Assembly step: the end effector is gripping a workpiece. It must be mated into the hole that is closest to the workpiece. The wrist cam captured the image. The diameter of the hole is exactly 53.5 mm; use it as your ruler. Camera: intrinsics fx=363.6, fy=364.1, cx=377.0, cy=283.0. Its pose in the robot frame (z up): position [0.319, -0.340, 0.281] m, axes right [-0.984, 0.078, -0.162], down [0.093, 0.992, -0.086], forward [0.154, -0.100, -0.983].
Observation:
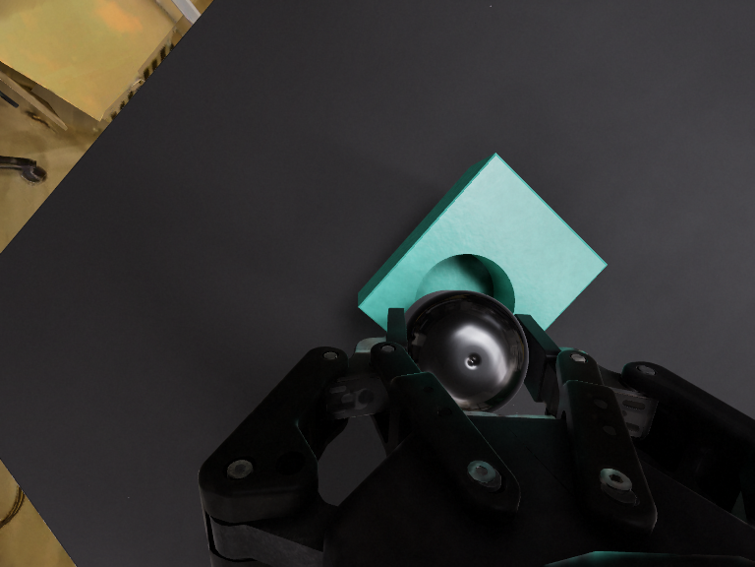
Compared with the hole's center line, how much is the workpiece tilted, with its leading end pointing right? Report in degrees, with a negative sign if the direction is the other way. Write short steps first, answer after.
Leading end at (448, 341)
50 mm back along its center line: (471, 360)
If it were straight, that would be at (481, 383)
The difference has a component of 10.3 px left
At about 2.65 px/mm, that's 10.3 / 2.65 = 3.9 mm
Its rear end leans asin(3.9 / 50) = 4° that way, so its leading end points right
So: 4
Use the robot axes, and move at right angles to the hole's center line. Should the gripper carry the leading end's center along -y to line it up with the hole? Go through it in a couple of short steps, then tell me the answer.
Move right ≈ 10.2 mm, along [-0.98, 0.06, -0.21]
Move toward the bottom of the picture ≈ -17.3 mm, along [0.12, 0.97, -0.23]
y: 10.2 × 0.06 + -17.3 × 0.97 = -16.2 mm
So: yes
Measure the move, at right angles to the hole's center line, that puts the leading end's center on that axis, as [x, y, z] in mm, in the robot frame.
[-12.0, -16.1, 1.9]
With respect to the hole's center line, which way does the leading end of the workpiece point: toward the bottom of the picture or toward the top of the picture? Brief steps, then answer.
Leading end at (448, 341)
50 mm back along its center line: (471, 360)
If it were straight, that would be at (481, 383)
The difference has a component of 22.7 px toward the top of the picture
At about 2.56 px/mm, that's 22.7 / 2.56 = 8.9 mm
Its rear end leans asin(8.9 / 50) = 10° that way, so its leading end points toward the bottom of the picture
So: down
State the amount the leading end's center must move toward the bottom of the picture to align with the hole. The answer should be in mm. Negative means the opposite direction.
-17.3
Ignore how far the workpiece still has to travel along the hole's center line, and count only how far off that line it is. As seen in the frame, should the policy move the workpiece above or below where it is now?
Above
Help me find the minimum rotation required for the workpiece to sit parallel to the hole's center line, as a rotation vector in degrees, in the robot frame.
[-10, -4, -1]
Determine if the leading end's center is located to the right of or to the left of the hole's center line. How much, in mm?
left, 10.2 mm
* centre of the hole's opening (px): (465, 304)
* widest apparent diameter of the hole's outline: 103 px
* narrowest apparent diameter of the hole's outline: 97 px
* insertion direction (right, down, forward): [-0.05, -0.15, 0.99]
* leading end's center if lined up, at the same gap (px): (469, 308)
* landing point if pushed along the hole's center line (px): (444, 337)
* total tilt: 11°
